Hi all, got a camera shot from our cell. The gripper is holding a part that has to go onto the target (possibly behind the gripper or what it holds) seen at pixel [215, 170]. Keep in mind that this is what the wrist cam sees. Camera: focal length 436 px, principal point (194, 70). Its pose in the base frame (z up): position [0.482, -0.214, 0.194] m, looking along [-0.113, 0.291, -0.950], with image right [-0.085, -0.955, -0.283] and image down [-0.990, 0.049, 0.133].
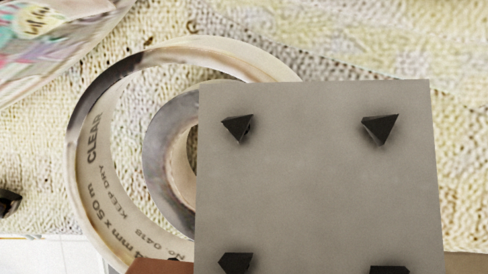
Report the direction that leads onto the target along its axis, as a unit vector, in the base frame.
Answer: [0.00, 0.00, -1.00]
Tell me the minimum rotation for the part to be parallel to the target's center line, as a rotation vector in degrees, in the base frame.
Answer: [-1, 3, 0]
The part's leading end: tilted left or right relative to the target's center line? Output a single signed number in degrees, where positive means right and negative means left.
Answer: -1
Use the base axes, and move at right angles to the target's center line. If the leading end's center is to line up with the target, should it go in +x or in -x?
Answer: -x
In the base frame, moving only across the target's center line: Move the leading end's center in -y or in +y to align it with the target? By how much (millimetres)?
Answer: 0.3 mm -y
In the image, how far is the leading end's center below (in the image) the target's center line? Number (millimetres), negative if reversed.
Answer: -12.8
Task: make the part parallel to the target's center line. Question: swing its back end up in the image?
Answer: Yes
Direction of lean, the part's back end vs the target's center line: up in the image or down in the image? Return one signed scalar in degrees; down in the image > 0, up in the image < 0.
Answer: 3
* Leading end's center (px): (205, 149)
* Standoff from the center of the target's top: 12.0 mm
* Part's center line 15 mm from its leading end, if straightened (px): (194, 162)
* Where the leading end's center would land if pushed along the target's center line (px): (212, 141)
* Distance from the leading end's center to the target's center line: 12.9 mm
